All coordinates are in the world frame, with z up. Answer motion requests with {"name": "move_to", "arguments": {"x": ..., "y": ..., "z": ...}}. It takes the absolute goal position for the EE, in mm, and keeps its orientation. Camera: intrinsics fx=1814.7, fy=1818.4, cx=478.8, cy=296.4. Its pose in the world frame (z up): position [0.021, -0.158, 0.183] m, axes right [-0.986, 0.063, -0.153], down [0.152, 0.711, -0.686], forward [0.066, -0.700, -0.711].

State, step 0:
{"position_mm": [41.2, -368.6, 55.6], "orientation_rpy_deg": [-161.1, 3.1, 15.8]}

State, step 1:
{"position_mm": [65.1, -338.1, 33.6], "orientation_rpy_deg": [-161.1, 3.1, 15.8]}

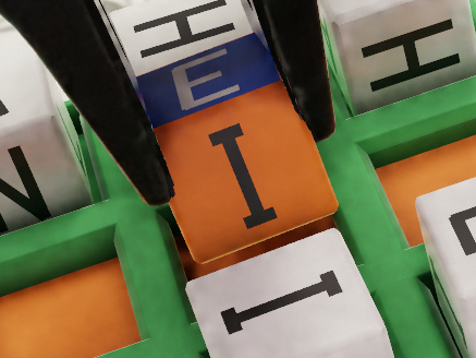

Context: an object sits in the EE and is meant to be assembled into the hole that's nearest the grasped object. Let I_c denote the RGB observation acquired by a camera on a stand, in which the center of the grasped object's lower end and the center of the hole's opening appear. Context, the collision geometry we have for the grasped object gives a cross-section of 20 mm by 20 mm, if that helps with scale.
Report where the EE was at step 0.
[41.2, -368.6, 55.6]
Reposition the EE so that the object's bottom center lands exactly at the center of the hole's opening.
{"name": "move_to", "arguments": {"x": 66.5, "y": -337.5, "z": 29.3}}
